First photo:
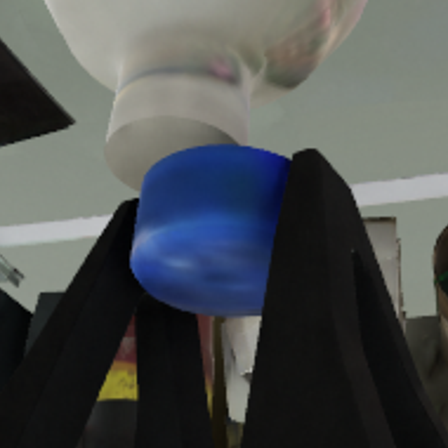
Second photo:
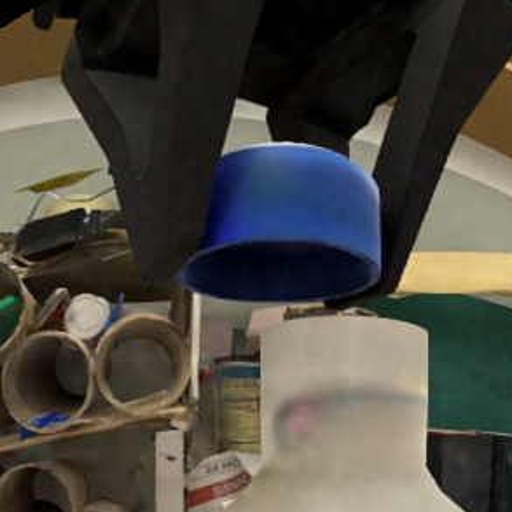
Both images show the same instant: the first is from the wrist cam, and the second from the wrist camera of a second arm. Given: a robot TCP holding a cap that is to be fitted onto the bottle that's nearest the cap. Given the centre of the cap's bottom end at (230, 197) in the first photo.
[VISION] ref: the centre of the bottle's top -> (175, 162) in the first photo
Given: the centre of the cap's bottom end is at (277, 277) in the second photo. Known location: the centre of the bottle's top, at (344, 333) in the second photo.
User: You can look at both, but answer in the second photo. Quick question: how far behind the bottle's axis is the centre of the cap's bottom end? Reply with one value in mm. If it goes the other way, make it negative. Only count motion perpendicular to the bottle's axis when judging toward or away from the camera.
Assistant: -3
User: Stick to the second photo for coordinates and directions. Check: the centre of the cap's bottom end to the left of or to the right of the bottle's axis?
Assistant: Left
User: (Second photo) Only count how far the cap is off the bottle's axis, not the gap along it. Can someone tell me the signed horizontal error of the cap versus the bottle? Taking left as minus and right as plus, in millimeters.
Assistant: -9 mm
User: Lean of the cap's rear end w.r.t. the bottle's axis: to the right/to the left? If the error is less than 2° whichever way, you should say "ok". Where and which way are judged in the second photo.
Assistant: ok
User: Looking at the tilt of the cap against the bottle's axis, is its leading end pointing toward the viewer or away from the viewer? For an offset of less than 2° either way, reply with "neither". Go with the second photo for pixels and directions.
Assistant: neither
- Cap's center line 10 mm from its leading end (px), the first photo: (227, 254)
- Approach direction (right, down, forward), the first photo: [0.01, -0.82, 0.57]
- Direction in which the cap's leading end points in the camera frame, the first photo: [0.02, -0.83, 0.55]
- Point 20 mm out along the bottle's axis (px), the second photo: (344, 214)
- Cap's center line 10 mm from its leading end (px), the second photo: (279, 217)
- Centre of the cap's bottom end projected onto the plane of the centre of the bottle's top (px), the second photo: (277, 330)
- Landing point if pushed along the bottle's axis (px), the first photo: (233, 157)
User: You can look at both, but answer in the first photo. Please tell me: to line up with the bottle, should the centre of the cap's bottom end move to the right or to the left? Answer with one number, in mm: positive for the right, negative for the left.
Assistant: -10
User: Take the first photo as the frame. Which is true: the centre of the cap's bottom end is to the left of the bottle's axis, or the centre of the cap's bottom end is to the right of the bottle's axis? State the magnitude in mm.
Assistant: 10 mm right
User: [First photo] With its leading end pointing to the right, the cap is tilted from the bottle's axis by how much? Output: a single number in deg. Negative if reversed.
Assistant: 0
